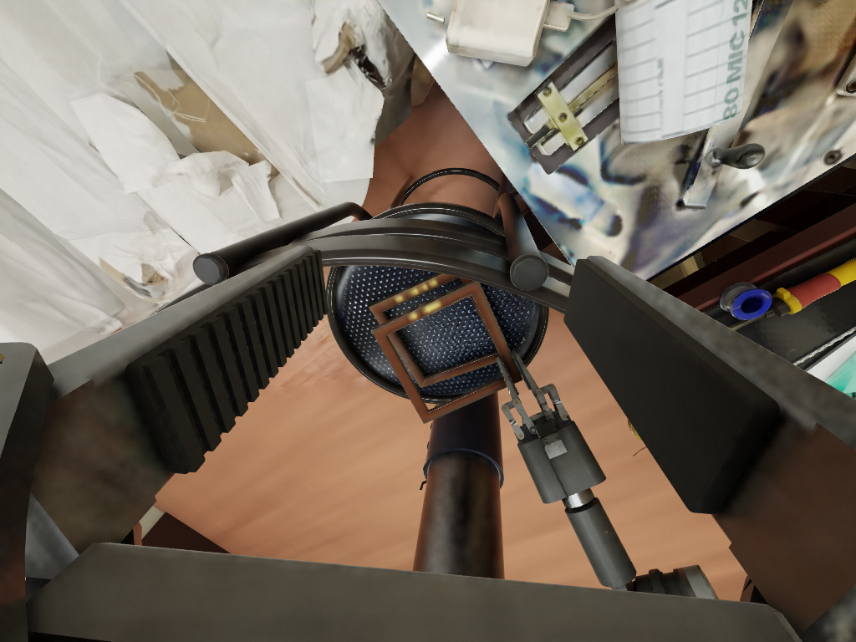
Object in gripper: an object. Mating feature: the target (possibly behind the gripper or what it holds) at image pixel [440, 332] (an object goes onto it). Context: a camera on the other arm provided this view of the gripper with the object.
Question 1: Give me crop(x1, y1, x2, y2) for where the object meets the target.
crop(300, 190, 610, 500)
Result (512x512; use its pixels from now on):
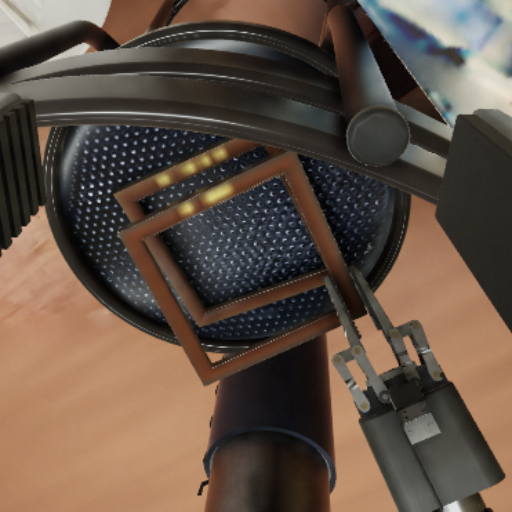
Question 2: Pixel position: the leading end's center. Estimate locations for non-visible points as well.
(245,269)
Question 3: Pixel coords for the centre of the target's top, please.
(231,235)
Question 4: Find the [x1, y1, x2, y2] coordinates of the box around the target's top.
[112, 120, 349, 328]
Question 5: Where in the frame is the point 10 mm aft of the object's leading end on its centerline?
(246,273)
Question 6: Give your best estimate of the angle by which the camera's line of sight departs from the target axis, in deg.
30°
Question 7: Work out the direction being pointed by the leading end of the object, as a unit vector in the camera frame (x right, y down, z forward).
[-0.03, -0.27, 0.96]
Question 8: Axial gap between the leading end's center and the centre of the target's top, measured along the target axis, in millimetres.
Hard to tell at this size: probably 0 to 53 mm. A closer look would settle it.
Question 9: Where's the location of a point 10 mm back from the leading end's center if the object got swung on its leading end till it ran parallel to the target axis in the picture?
(244,274)
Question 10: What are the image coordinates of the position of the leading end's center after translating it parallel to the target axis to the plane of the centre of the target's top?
(248,250)
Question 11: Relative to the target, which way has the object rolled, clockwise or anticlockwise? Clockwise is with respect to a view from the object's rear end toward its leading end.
Clockwise
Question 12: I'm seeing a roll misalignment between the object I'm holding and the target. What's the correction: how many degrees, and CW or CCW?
2° CCW
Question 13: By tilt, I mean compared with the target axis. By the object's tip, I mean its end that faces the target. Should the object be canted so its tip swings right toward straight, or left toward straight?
Right
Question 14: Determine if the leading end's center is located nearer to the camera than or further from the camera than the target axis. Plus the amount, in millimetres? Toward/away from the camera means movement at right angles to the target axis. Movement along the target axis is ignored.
Further, 13.5 mm
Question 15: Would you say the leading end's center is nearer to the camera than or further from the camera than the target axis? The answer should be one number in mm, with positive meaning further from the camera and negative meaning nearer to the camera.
13.5
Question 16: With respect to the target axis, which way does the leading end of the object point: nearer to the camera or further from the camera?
Further
